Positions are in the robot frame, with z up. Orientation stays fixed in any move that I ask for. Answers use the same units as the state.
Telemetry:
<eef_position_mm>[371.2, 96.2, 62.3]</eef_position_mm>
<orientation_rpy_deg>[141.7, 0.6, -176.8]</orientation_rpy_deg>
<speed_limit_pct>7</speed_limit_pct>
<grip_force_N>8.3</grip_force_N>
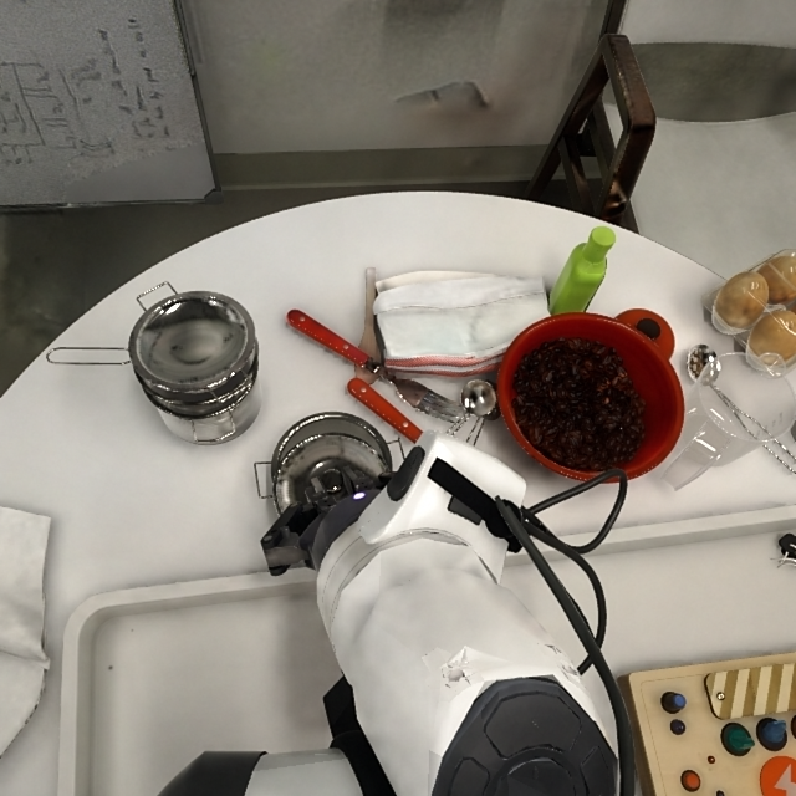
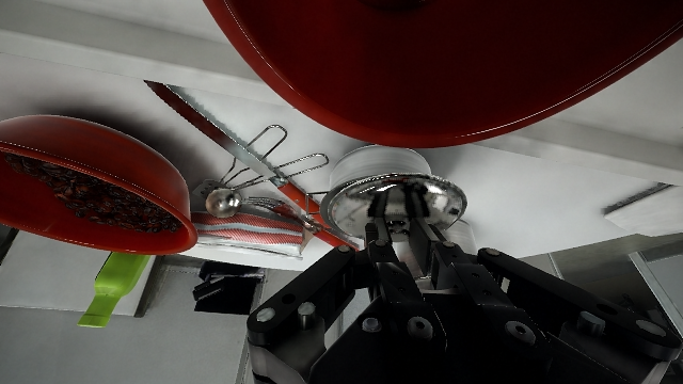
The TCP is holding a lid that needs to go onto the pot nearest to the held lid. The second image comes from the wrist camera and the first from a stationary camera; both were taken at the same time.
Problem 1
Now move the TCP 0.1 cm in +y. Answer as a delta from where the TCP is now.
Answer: [0.0, 1.0, 0.0]

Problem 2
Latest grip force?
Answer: 8.3 N
